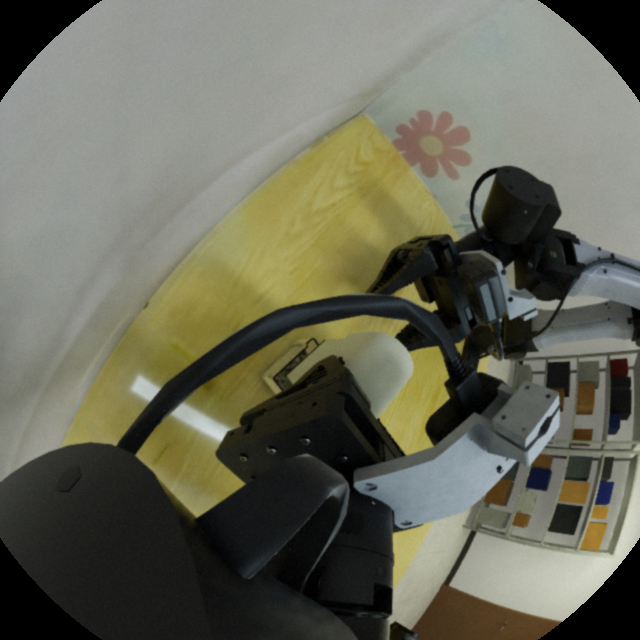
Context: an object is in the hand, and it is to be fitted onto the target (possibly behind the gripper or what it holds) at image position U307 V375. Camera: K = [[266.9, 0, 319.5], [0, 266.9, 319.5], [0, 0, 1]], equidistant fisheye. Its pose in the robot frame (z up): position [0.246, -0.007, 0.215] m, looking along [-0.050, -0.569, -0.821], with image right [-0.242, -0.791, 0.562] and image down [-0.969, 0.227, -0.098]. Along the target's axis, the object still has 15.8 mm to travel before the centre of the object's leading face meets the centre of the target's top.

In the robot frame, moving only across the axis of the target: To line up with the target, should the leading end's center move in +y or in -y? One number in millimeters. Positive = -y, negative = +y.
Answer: -3.9
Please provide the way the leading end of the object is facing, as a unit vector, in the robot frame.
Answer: [0.01, -0.05, -1.00]
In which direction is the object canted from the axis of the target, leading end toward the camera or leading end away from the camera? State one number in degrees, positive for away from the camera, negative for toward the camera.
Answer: +2
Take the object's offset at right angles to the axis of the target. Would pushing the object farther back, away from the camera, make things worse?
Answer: Yes
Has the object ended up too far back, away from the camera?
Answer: Yes
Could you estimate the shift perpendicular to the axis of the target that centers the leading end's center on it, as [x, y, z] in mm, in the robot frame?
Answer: [2.3, 3.9, 0.0]
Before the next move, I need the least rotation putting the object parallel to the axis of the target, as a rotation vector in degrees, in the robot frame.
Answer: [3, 0, 0]
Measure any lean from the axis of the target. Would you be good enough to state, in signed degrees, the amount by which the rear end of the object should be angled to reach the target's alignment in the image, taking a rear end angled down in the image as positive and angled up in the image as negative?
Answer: -2°
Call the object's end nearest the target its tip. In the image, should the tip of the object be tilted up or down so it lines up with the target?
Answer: down
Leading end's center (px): [321, 377]
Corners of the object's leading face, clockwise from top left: [285, 375], [325, 338], [351, 379], [317, 415]
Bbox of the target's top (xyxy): [270, 336, 339, 414]
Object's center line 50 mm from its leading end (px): [357, 384]
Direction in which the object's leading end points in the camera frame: [-0.53, 0.08, 0.85]
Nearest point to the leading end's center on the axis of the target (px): [317, 376]
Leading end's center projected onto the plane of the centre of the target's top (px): [311, 376]
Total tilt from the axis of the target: 3°
